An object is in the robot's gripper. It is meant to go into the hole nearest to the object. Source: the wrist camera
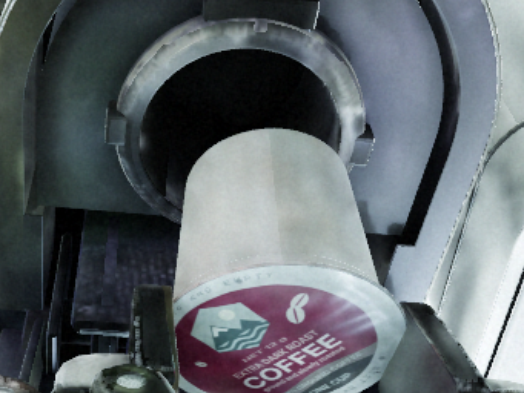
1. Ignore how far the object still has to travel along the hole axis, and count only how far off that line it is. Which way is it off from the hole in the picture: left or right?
Right
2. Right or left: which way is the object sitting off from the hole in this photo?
right
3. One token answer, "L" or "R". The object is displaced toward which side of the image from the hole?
R
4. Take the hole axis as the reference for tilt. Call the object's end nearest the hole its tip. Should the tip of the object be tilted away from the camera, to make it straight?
Yes
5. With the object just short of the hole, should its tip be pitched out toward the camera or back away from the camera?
Back away from the camera
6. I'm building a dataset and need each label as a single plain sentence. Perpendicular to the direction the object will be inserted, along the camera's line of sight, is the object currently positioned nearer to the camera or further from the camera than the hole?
It is positioned further from the camera.
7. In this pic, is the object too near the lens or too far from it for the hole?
Too far
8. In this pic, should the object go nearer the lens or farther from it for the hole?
Nearer
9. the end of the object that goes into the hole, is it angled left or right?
right
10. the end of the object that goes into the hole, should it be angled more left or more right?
left
